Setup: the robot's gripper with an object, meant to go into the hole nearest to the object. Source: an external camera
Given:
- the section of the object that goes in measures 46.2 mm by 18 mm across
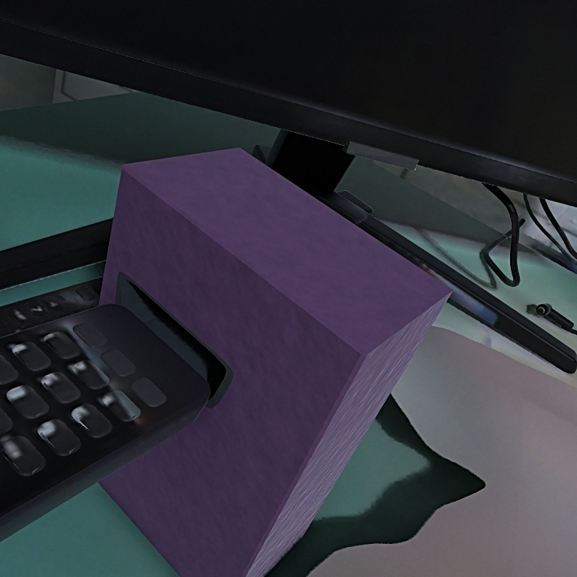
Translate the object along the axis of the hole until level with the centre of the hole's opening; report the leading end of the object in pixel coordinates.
[166, 357]
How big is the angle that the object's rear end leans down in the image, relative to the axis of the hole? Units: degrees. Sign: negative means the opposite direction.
-1
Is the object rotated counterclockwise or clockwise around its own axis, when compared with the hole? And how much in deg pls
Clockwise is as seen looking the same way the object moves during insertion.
clockwise, 1°
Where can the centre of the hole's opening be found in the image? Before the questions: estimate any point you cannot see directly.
[167, 341]
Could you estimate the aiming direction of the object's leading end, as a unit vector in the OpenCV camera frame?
[0.57, -0.24, 0.79]
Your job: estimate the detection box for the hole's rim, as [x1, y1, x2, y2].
[120, 280, 225, 401]
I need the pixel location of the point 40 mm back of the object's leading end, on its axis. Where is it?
[43, 414]
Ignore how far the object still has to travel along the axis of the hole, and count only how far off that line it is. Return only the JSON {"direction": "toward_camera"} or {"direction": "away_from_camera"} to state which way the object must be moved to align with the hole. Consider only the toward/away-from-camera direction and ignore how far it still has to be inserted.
{"direction": "toward_camera"}
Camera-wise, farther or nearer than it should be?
Farther
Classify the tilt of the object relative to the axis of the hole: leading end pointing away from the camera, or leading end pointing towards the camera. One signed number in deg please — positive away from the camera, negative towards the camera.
+4
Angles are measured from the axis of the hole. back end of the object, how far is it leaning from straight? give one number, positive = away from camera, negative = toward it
-4°
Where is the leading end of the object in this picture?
[160, 360]
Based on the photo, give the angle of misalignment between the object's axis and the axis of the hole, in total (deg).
4°
